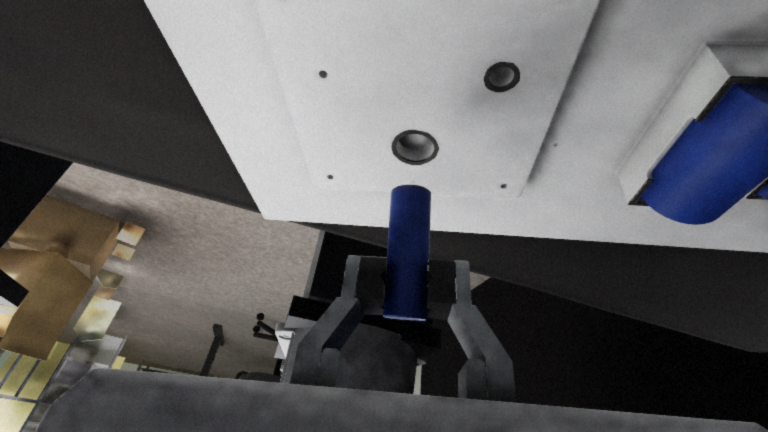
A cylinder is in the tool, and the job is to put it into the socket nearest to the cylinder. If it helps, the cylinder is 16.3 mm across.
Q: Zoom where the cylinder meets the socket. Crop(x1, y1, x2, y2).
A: crop(280, 20, 590, 330)
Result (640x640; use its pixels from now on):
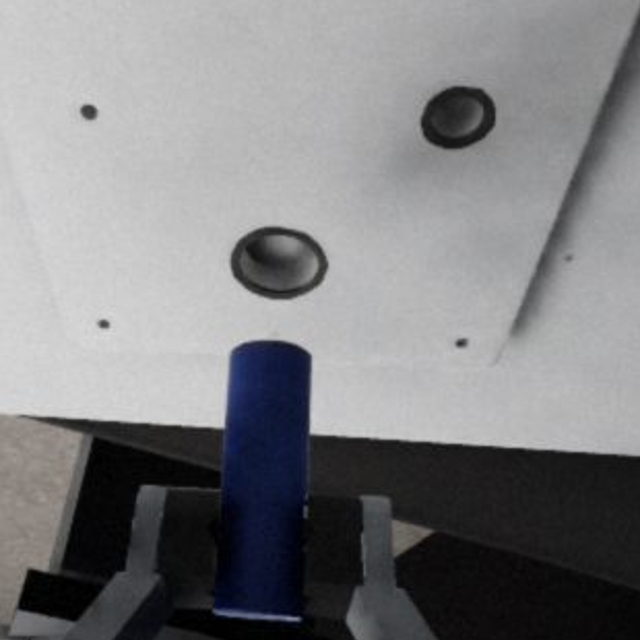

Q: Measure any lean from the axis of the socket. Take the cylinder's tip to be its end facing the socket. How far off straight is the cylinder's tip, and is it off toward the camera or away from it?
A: 16.7°, toward the camera

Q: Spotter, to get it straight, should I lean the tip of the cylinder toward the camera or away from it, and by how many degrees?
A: Away from the camera, 16.7°

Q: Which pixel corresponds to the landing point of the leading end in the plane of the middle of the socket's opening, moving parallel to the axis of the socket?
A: (280, 248)

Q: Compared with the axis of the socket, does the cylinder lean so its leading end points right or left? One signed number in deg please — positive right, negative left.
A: -2.4

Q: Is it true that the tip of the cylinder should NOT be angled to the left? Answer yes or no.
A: yes

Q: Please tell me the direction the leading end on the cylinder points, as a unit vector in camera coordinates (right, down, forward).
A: [0.07, -0.94, 0.32]

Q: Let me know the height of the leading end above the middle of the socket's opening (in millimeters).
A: 30.7 mm

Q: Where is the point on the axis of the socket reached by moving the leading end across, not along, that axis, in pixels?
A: (269, 371)

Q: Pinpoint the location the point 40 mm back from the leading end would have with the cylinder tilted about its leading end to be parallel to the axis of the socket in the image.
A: (253, 540)

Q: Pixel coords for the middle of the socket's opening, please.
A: (278, 265)

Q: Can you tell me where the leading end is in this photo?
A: (270, 355)

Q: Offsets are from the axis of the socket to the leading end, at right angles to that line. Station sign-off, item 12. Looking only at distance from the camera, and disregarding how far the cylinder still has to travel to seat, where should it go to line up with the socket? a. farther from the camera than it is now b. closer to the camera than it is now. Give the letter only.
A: a

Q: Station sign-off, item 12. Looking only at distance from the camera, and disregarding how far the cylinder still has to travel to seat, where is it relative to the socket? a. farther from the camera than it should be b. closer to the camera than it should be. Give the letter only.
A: b
